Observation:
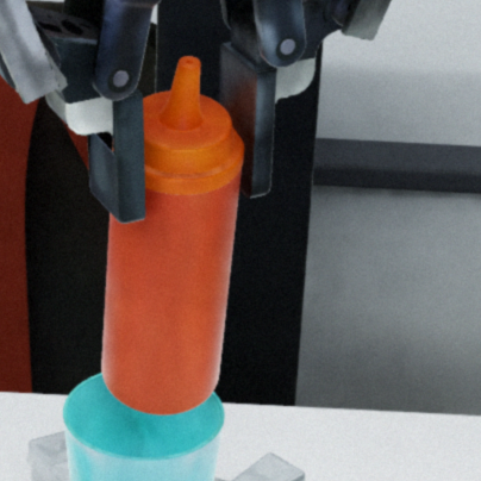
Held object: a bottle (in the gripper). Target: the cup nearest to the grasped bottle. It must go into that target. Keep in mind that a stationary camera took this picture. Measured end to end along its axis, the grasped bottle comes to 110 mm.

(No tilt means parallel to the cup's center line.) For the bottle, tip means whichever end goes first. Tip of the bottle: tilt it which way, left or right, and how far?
2° to the right

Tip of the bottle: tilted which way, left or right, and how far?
2° to the left

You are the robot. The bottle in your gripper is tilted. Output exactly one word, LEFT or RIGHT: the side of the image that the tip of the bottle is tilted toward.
LEFT

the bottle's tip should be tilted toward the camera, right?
yes

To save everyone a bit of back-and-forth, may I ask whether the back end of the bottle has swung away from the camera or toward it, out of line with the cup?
Toward

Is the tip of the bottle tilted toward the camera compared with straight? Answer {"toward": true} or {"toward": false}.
{"toward": false}

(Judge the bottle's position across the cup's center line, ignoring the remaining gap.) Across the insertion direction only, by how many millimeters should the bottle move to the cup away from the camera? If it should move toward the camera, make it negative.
-2.8 mm

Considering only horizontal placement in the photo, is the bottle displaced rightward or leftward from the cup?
It's displaced rightward.

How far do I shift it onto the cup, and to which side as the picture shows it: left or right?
4.4 mm to the left

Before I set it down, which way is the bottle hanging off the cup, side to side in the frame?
Right
